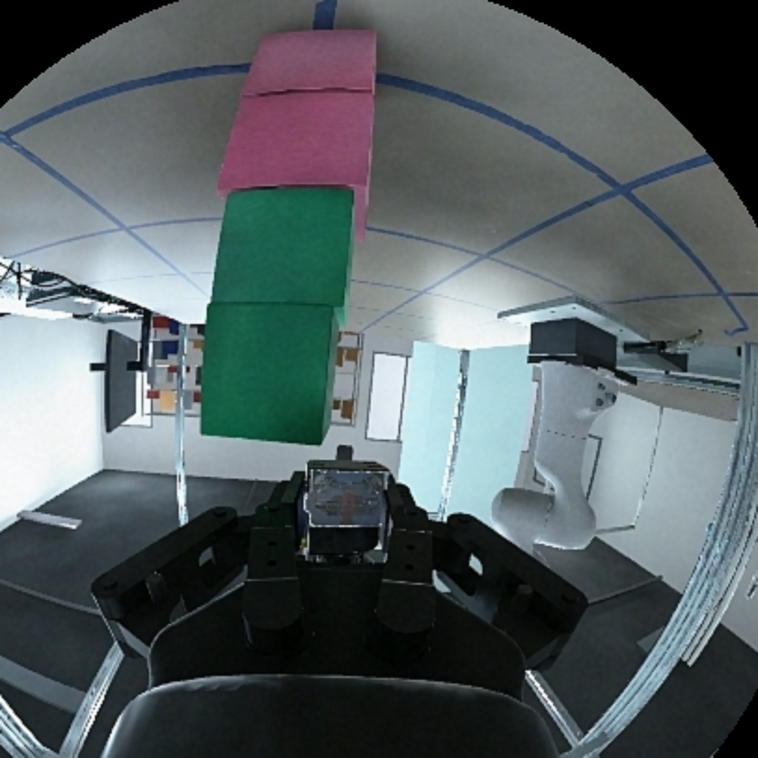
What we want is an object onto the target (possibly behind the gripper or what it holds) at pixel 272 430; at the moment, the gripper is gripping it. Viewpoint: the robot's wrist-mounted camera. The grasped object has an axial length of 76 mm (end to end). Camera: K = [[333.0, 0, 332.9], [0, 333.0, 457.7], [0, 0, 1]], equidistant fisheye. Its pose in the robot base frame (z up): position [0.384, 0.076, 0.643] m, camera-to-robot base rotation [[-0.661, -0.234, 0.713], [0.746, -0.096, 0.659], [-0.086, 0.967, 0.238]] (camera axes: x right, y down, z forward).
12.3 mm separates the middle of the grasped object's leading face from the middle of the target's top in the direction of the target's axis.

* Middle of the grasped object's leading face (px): [346, 464]
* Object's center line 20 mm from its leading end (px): [344, 508]
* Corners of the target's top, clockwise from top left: [198, 435], [240, 419], [330, 427], [321, 446]
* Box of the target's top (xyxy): [198, 419, 330, 446]
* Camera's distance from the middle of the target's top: 14.5 cm
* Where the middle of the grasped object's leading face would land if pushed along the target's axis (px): [348, 436]

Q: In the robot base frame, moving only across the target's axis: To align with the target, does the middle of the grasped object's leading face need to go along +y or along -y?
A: -y

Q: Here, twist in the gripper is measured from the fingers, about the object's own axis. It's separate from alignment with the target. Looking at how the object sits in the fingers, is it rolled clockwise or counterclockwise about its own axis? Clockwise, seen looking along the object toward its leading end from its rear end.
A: Clockwise

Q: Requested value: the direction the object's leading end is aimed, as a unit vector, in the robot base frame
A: [0.12, 0.04, -0.99]

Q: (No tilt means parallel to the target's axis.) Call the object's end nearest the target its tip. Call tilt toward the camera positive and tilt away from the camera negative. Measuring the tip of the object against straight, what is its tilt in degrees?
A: -7°

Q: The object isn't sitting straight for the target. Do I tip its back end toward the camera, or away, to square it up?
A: Away

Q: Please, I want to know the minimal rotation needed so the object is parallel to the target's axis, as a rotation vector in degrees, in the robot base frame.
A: [-2, 7, 0]

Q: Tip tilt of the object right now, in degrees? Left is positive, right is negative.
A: +2°

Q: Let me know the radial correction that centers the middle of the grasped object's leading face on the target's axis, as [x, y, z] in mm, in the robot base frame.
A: [22.1, -24.6, 0.0]

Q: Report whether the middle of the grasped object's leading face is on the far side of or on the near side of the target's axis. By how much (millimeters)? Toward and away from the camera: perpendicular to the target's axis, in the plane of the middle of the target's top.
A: Can't tell exactly from this view: somewhere between 7 mm to the near side and 9 mm to the far side. I'd look again from closer, or from another side.
